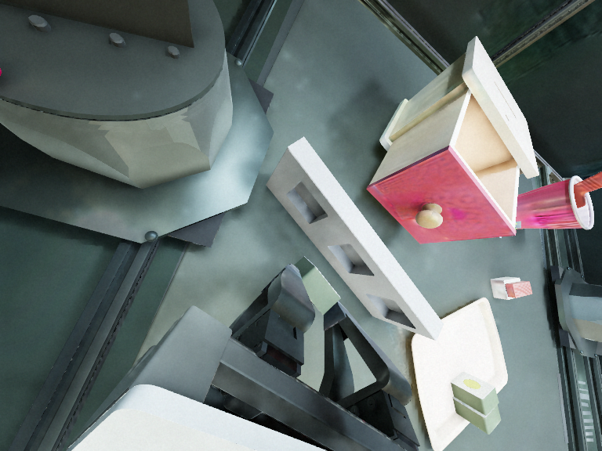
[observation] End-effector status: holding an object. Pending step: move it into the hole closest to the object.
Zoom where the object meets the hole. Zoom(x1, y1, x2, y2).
zoom(260, 190, 400, 330)
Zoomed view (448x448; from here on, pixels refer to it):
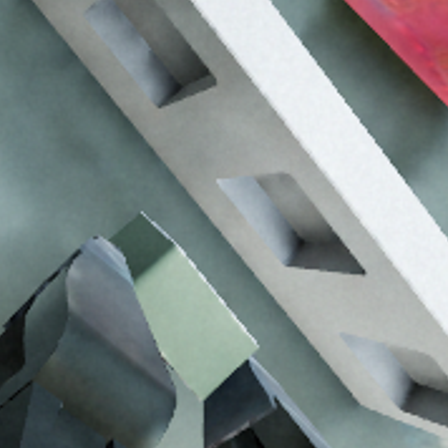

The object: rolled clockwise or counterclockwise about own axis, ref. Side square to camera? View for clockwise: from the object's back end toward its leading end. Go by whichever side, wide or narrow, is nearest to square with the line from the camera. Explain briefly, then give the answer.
Across its leading end, its midline runs from (156, 224) to (233, 320)
Square to the camera, that would run from (152, 222) to (242, 328)
So it's rolled about 28° clockwise
Answer: clockwise

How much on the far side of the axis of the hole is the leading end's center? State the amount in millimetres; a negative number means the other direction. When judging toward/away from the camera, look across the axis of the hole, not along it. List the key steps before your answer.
Leading end at (196, 273), hole at (286, 224)
Gap along the axis ≈ 34.7 mm
Pushed straight in, it lands at (267, 191)
Its miss has a component of 13.1 px towards the camera
Scale that way ≈ 1.45 px/mm
Offset = 13.1 / 1.45 = 9.0 mm
Answer: -9.0

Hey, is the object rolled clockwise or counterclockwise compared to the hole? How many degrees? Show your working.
Across its leading end, its midline runs from (156, 224) to (233, 320)
Matched to the hole, that would run from (155, 223) to (235, 322)
So it's rolled about 5° clockwise
Answer: clockwise, 5°

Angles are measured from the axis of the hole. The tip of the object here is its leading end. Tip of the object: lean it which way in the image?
Left

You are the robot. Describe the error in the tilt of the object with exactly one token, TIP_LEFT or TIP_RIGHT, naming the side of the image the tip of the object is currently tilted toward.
TIP_RIGHT

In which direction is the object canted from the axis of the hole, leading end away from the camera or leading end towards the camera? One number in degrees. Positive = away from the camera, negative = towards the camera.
-14
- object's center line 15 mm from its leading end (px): (156, 309)
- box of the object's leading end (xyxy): [139, 209, 263, 350]
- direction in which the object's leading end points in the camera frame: [0.76, -0.63, 0.14]
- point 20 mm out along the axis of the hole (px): (248, 270)
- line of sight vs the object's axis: 87°
